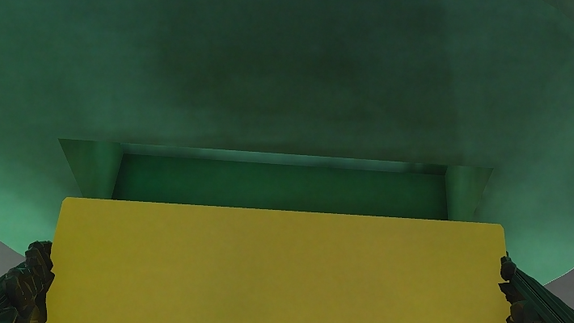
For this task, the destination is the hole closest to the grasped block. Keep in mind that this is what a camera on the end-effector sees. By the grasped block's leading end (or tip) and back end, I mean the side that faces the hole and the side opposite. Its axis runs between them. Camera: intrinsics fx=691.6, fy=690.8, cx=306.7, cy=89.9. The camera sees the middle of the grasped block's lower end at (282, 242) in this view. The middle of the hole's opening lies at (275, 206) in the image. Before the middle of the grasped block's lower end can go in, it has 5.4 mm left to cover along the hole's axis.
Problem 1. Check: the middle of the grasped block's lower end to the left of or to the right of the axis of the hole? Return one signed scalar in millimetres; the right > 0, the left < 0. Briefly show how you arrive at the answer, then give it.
Leading end at (282, 242), hole at (275, 206)
Gap along the axis ≈ 5.4 mm
Pushed straight in, it lands at (285, 210)
Its miss has a component of 10.7 px to the right
Scale that way ≈ 6.52 px/mm
Offset = 10.7 / 6.52 = 1.6 mm
Answer: +1.6

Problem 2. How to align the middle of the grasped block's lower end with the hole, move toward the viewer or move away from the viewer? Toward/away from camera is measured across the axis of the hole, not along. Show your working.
Leading end at (282, 242), hole at (275, 206)
Gap along the axis ≈ 5.4 mm
Pushed straight in, it lands at (285, 210)
Its miss has a component of 2.7 px away from the viewer
Scale that way ≈ 3.21 px/mm
Offset = 2.7 / 3.21 = 0.8 mm
Answer: toward

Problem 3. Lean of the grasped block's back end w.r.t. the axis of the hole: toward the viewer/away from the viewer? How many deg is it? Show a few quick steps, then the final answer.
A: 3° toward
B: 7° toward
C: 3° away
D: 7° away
If it were straight, the grasped block would be seen about 64° from end-on
It's seen about 71° from end-on
Its back end leans 71 - 64 = 7° away from the viewer, so its leading end points toward the viewer
Answer: D

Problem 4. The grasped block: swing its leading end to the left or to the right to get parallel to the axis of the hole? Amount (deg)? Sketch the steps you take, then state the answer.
Leading end at (282, 242)
10 mm back along its center line: (278, 310)
If it were straight, that would be at (277, 307)
The difference has a component of 1.6 px to the right
At about 7.1 px/mm, that's 1.6 / 7.1 = 0.2 mm
Its back end leans asin(0.2 / 10) = 1° that way, so its leading end points to the left
Answer: right, 1°

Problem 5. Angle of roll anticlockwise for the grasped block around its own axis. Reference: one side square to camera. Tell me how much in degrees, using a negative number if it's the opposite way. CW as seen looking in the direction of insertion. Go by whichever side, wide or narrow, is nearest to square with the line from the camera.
0

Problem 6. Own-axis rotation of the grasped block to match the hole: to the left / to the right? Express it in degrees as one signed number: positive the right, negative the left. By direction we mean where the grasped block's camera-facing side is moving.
-1

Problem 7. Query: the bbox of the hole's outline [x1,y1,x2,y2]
[57, 138, 493, 262]

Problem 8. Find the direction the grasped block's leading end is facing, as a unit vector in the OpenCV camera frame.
[0.05, -0.86, 0.52]

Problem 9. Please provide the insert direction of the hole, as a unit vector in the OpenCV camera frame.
[0.06, -0.78, 0.63]
